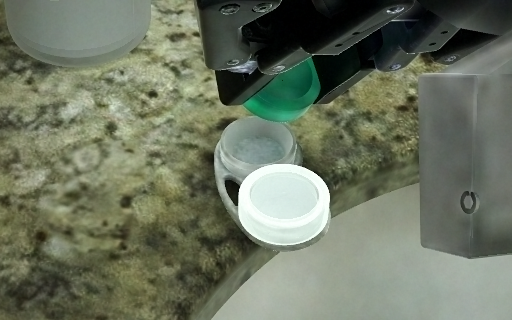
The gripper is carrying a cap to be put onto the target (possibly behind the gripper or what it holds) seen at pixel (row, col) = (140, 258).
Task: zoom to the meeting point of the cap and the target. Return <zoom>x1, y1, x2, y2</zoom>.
<zoom>160, 40, 350, 230</zoom>
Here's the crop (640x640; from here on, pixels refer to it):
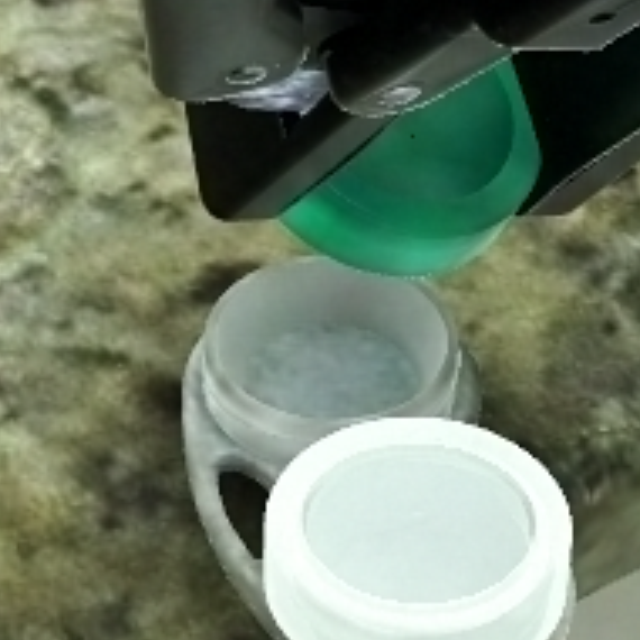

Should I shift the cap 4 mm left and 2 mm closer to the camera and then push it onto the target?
Not yet. Tilt the cap's upper end 21 deg left and 15 deg farther from the camera, pivoting on its bottom. Then make that move, and slide it straight on.

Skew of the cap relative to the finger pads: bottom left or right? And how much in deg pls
0 deg

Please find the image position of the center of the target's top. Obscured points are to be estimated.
(330, 337)

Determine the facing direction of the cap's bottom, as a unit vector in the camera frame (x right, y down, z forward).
[-0.37, 0.48, 0.80]

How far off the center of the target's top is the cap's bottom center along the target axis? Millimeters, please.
24 mm

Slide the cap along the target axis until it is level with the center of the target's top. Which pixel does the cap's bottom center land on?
(367, 322)
